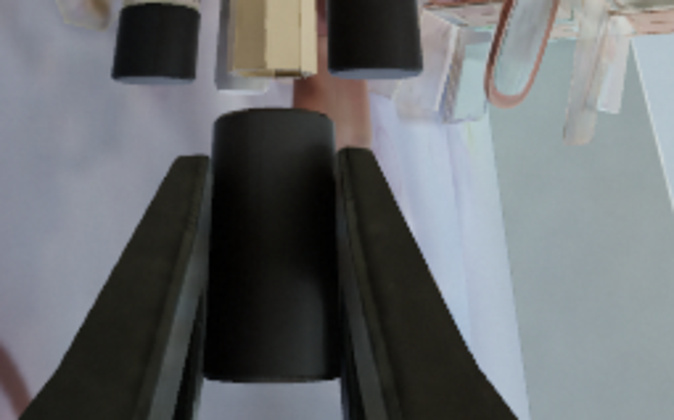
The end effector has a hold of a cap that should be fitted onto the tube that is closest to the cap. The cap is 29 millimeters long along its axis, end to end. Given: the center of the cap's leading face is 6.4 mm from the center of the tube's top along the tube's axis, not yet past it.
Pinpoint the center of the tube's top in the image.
(271, 74)

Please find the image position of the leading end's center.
(274, 120)

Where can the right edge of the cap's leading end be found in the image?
(334, 119)

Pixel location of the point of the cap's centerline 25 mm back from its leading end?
(273, 334)

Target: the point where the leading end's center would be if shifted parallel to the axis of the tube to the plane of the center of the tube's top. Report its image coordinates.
(274, 74)

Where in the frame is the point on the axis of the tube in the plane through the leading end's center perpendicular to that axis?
(270, 119)

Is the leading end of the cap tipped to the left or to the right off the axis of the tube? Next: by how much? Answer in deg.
Left, 1°

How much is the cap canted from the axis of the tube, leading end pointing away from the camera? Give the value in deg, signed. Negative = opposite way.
8

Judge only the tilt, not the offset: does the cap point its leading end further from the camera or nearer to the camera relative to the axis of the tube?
Further

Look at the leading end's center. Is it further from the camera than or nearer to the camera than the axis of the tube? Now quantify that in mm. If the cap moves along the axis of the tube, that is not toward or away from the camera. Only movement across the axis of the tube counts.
Can't tell exactly from this view: somewhere between 9.0 mm nearer and 6.0 mm further. A closer look or another angle would help.
